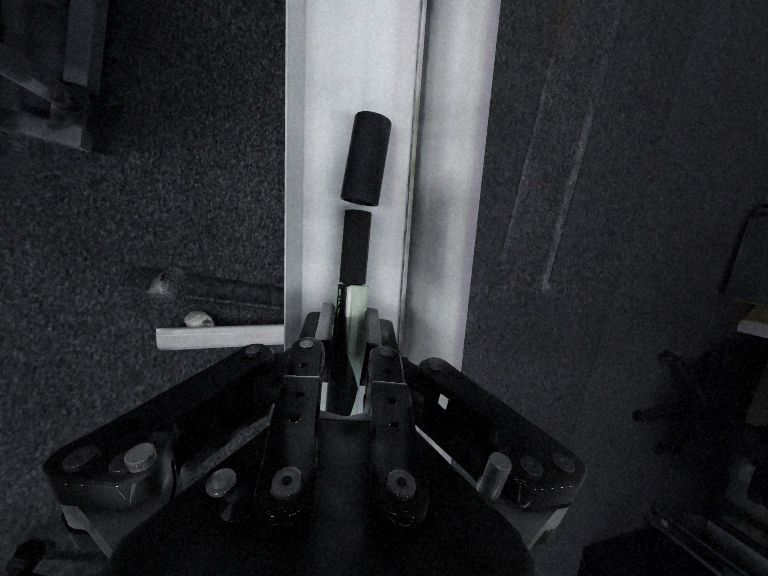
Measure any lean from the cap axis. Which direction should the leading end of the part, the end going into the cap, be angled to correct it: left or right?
right
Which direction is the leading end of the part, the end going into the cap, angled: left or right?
left
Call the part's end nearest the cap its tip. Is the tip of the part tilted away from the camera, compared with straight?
Yes
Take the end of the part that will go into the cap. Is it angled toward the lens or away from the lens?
Away from the lens
